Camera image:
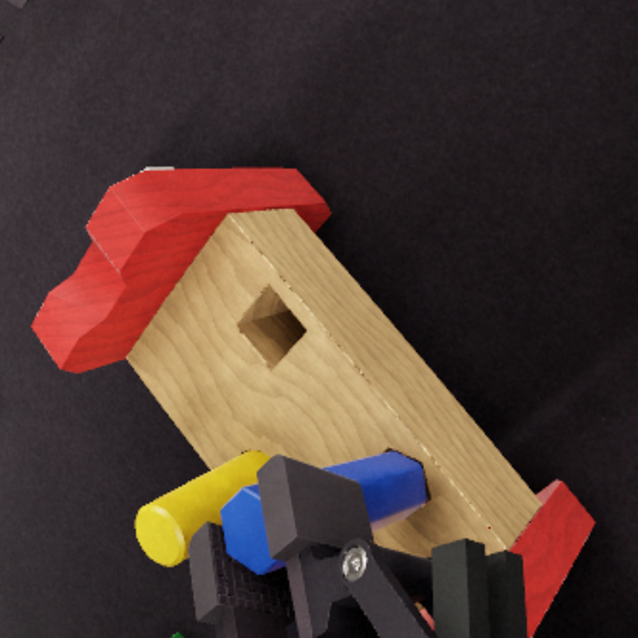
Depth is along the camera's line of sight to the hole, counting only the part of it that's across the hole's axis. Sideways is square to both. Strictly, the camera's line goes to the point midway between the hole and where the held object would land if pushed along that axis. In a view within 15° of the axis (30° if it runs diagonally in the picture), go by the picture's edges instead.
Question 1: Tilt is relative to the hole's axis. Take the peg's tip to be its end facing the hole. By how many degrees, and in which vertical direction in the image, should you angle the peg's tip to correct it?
11° up
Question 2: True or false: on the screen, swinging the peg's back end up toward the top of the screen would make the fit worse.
True
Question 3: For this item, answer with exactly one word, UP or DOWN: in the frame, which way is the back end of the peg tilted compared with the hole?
UP
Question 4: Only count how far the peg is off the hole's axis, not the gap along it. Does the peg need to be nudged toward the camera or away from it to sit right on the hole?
Away from it
